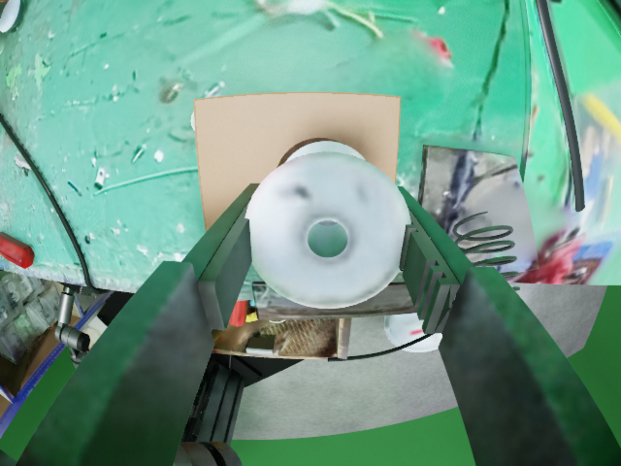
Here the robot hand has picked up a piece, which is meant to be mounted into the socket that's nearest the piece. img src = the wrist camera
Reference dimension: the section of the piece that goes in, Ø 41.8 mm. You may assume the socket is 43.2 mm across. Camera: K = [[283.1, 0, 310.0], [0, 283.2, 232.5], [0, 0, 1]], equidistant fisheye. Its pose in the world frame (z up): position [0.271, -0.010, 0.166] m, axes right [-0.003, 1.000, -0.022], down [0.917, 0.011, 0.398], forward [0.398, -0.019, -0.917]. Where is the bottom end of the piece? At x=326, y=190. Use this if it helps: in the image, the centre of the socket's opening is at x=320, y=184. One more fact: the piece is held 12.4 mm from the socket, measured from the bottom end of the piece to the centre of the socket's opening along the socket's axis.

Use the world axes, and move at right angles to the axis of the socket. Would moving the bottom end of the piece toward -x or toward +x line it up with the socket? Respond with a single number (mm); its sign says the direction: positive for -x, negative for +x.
0

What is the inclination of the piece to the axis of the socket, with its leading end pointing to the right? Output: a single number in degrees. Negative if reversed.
+1

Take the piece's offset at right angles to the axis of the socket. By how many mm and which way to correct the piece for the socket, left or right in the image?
2 mm left

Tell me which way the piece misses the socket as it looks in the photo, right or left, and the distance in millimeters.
Right, 2 millimeters

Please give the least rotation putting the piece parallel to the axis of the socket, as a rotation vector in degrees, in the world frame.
[-1, 4, 0]

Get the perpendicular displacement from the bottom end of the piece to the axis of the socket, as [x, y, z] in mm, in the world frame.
[0.2, -2.4, 0.0]

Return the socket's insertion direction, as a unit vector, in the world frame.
[0.00, 0.00, -1.00]

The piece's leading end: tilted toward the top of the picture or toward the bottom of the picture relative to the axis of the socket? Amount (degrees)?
Down, 4°

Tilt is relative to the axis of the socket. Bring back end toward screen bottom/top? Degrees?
Toward screen bottom, 4°

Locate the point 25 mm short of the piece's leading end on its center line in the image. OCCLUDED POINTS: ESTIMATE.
x=327, y=204

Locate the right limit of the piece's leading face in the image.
x=375, y=191

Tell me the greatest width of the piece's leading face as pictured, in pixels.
98 px

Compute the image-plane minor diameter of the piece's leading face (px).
95 px

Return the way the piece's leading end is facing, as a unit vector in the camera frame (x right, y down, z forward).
[0.04, -0.34, 0.94]

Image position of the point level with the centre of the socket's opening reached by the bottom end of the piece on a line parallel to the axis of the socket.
x=325, y=183
